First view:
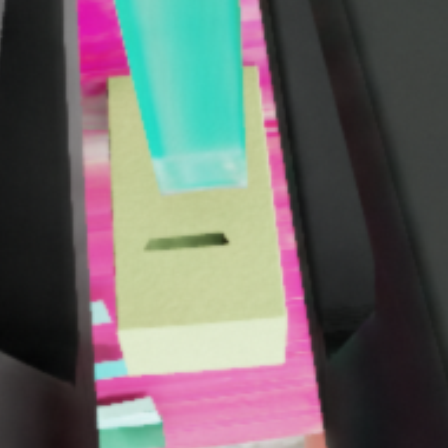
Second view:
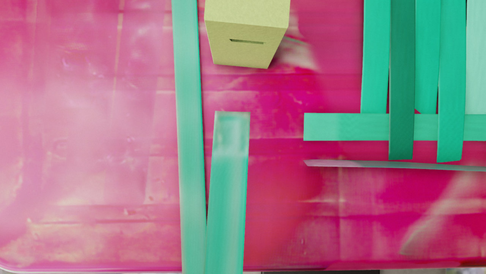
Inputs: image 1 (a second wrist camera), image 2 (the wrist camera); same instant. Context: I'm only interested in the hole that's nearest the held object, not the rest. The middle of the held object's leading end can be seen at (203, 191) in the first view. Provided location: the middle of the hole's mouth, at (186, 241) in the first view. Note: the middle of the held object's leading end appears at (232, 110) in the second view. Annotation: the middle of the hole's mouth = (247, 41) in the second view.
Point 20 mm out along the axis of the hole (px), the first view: (181, 196)
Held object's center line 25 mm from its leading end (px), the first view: (197, 141)
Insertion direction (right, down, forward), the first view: [0.03, 0.65, 0.76]
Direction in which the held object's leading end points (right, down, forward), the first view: [0.03, 0.52, 0.85]
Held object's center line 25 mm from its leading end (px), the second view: (229, 168)
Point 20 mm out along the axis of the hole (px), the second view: (244, 84)
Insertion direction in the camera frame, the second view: [0.08, -1.00, 0.02]
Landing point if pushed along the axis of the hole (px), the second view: (238, 35)
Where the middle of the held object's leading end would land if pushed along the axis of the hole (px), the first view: (209, 266)
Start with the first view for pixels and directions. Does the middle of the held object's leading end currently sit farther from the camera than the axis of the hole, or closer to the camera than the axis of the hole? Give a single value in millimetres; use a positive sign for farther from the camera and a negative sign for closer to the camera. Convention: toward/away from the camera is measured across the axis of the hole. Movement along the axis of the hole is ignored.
-6.1
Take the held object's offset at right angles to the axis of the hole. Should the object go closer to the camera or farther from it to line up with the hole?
Farther
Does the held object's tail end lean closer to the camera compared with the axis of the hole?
Yes
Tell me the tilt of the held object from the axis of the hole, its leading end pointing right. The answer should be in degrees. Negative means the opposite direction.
1
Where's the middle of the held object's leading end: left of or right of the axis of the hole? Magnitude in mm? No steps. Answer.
4.3 mm right
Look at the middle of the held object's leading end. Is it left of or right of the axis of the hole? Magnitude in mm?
4.3 mm right
